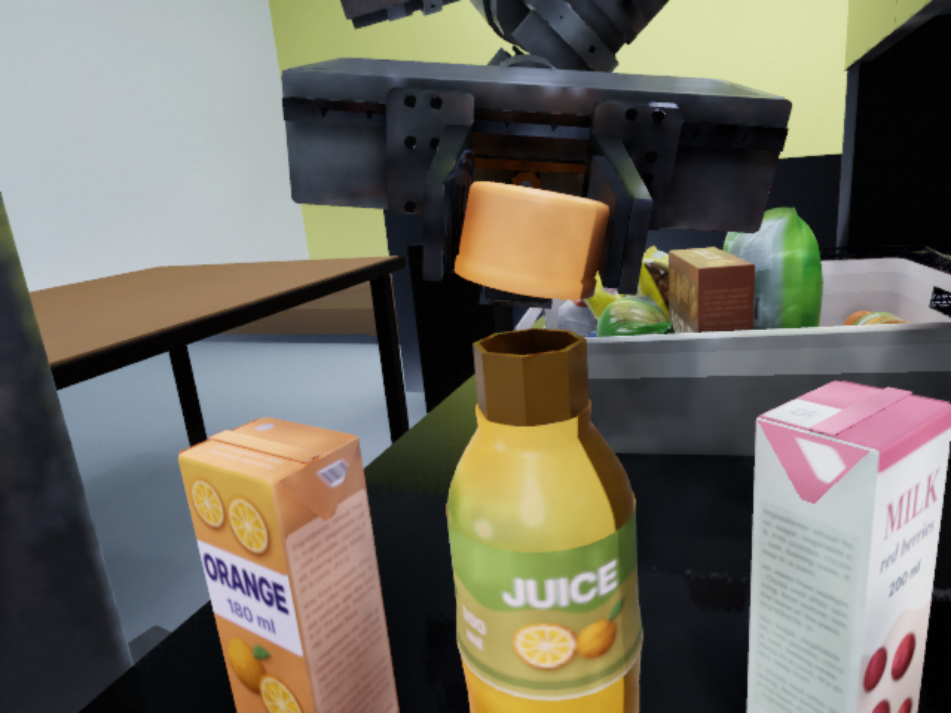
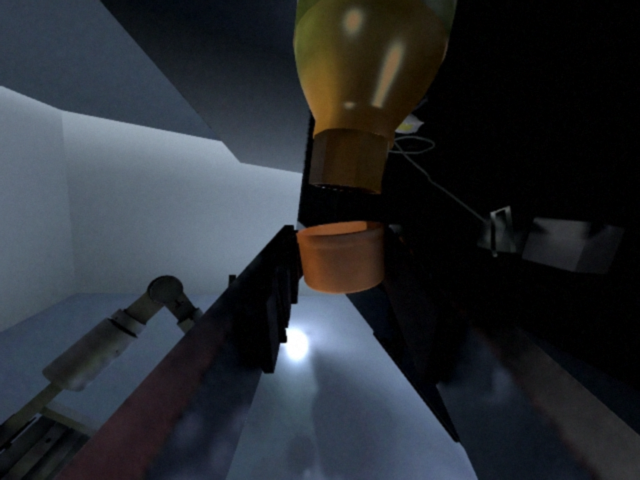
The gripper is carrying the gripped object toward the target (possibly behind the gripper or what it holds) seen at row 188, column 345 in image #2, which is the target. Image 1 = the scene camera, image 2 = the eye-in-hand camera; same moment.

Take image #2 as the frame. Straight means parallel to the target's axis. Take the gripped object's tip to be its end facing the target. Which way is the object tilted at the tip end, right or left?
Left
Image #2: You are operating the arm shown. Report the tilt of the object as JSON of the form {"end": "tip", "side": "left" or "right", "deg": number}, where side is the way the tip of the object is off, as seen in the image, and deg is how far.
{"end": "tip", "side": "left", "deg": 14}
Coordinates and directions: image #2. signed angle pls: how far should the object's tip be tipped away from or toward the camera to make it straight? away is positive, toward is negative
+2°
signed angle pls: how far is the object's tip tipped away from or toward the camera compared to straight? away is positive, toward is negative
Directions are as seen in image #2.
-2°
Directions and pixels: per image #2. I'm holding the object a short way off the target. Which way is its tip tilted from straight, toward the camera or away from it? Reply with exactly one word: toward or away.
toward
